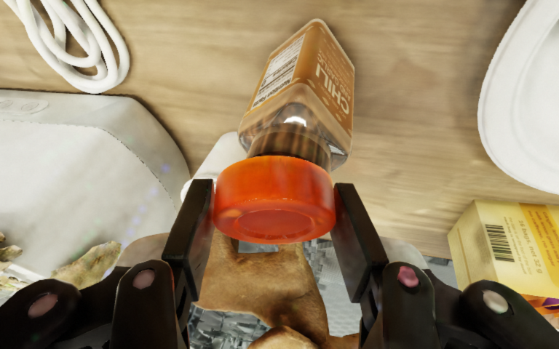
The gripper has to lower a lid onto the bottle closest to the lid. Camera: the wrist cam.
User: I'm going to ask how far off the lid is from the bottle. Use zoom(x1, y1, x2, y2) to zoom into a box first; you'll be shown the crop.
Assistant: zoom(210, 50, 390, 230)
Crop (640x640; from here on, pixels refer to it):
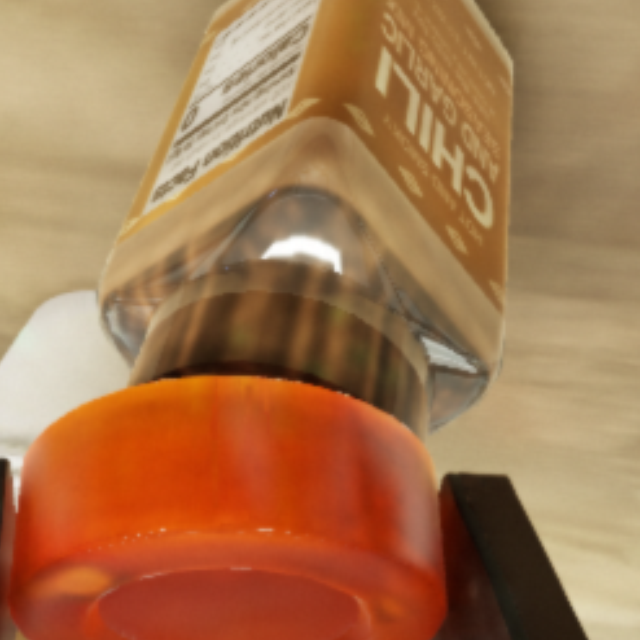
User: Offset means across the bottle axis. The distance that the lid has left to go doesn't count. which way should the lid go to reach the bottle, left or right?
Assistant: right
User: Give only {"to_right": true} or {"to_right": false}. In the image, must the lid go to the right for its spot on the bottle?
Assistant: {"to_right": true}
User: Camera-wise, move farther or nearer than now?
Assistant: Farther
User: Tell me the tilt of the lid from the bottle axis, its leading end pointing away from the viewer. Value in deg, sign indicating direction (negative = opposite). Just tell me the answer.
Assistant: -7
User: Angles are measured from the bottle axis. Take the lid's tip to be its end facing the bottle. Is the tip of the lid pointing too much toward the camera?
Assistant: Yes
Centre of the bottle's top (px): (263, 474)
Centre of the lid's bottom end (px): (229, 494)
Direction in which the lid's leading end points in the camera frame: [0.00, -0.85, 0.53]
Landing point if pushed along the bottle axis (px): (243, 438)
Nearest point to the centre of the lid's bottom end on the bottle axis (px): (250, 530)
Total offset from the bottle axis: 6.6 mm
